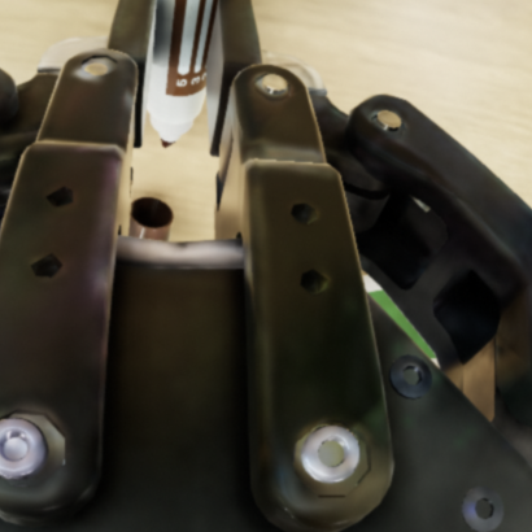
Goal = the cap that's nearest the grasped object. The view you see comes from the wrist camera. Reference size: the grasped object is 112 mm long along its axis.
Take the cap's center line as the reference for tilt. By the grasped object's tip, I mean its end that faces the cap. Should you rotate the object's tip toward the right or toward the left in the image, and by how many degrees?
Toward the left, 5°

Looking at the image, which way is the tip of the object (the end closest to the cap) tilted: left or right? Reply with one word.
right

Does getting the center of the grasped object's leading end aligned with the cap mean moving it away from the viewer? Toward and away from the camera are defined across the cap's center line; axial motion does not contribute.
No

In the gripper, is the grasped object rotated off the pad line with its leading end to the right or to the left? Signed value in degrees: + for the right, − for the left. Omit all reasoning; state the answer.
-1

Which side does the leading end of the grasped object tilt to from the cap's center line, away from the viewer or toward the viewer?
Away

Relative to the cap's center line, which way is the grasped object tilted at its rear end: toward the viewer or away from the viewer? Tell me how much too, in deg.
Toward, 18°
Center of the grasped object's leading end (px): (169, 145)
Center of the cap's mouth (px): (151, 212)
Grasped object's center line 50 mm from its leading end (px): (185, 21)
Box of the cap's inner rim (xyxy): [130, 197, 171, 227]
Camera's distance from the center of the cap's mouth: 17.9 cm
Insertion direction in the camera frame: [-0.25, 0.75, 0.62]
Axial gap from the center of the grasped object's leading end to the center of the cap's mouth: 26.4 mm
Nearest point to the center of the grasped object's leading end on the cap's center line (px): (167, 150)
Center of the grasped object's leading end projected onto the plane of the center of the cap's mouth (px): (153, 206)
